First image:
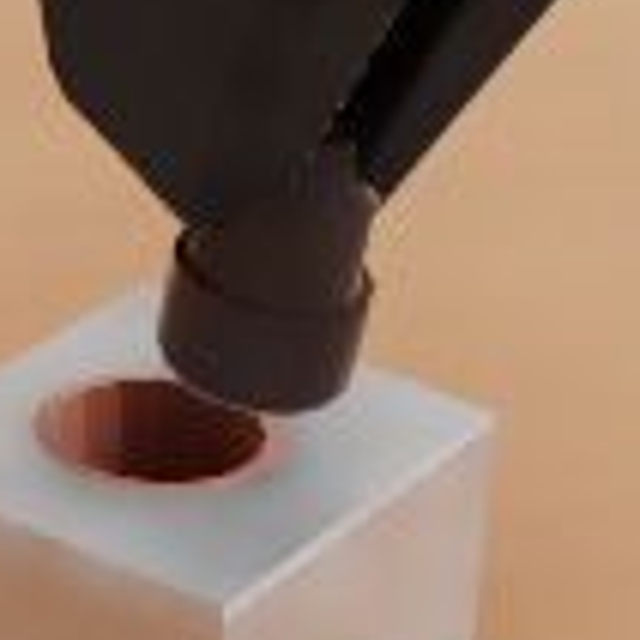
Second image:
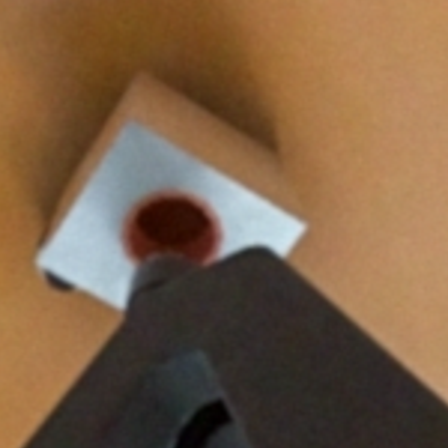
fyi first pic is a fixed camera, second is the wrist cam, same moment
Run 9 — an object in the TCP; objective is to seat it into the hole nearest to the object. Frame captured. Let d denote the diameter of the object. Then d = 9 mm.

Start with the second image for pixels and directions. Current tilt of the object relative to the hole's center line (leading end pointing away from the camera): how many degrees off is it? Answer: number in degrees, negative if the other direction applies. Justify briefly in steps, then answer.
If it were straight, the object would be seen about 28° from end-on
It's seen about 36° from end-on
Its rear end leans 36 - 28 = 8° away from the camera, so its leading end points towards the camera
Answer: -8
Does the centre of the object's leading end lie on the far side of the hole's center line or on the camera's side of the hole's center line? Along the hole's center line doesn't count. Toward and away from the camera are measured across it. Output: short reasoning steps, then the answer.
The second image: leading end at (169, 283), hole at (172, 237)
The first image: leading end at (250, 374), hole at (159, 430)
Let g be the gap along the axis, d the offset away from the second image's camera, and s the offset to the right in the second image
s ≈ -0.1 mm
In the second image it looks 5.0 mm out along the axis: 0.42 g + 0.91 d = 5.0
In the first image it looks 2.8 mm out along the axis: 0.88 g - 0.03 d + 0.48 s = 2.8
Solving: g = 3.4 mm, d = 3.9 mm
Answer: far side
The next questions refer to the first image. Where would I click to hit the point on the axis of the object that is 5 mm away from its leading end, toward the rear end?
(272, 278)
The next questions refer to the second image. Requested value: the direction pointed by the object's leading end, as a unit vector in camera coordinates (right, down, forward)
[0.00, -0.51, 0.86]
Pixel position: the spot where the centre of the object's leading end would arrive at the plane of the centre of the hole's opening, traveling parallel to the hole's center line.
(170, 269)
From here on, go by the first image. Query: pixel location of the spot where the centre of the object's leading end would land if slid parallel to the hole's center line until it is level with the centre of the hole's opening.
(247, 438)
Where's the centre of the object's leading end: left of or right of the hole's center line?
right
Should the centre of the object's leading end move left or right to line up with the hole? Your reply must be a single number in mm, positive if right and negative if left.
-4.0
